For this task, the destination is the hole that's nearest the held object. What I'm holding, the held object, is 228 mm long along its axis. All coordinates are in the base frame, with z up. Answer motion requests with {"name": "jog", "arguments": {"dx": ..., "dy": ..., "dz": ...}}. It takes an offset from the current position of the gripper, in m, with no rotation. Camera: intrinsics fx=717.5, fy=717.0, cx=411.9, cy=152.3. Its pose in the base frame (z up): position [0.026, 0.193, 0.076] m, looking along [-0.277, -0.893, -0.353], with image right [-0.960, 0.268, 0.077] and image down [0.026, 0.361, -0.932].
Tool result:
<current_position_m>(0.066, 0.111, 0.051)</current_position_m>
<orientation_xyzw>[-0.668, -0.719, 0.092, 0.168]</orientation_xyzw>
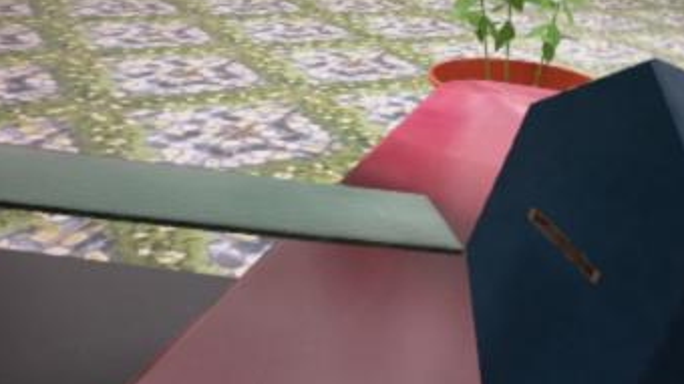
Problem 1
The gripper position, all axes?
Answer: (0.066, 0.111, 0.051)
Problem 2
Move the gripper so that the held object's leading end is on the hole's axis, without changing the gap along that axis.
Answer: {"name": "jog", "arguments": {"dx": -0.001, "dy": 0.000, "dz": 0.002}}
